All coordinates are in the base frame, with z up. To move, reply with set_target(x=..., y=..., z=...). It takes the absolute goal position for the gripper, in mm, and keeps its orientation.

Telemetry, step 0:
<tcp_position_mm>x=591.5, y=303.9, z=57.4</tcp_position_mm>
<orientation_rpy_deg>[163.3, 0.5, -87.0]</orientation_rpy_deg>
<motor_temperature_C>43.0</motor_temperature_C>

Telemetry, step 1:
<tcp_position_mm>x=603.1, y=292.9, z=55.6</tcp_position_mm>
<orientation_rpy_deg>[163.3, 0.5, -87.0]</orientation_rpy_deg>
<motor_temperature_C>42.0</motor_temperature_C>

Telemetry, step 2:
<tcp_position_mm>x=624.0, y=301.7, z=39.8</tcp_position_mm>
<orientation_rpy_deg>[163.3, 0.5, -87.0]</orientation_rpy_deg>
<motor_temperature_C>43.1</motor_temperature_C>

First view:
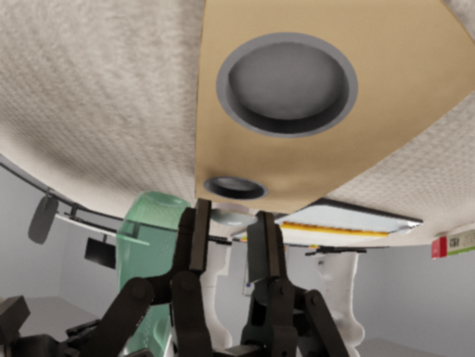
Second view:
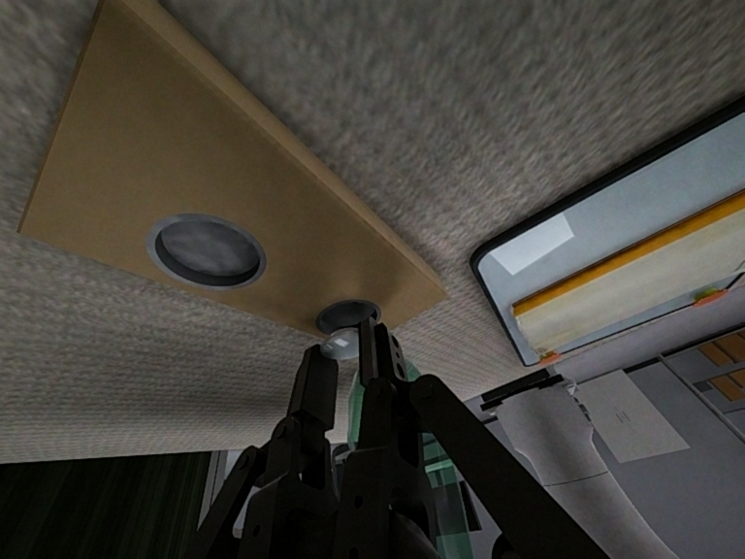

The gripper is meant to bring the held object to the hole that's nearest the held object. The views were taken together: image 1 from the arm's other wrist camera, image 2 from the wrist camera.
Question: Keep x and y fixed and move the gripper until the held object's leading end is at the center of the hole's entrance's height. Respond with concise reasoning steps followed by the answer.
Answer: Now at x=624.0, y=301.7, z=39.8
Move by x=0.0, y=0.0, z=-11.8
x: 624.0 + 0.0 = 624.0
y: 301.7 + 0.0 = 301.7
z: 39.8 - 11.8 = 28.0
So: set_target(x=624.0, y=301.7, z=28.0)
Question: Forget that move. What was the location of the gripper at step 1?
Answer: x=603.1, y=292.9, z=55.6
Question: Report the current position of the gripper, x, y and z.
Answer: x=624.0, y=301.7, z=39.8
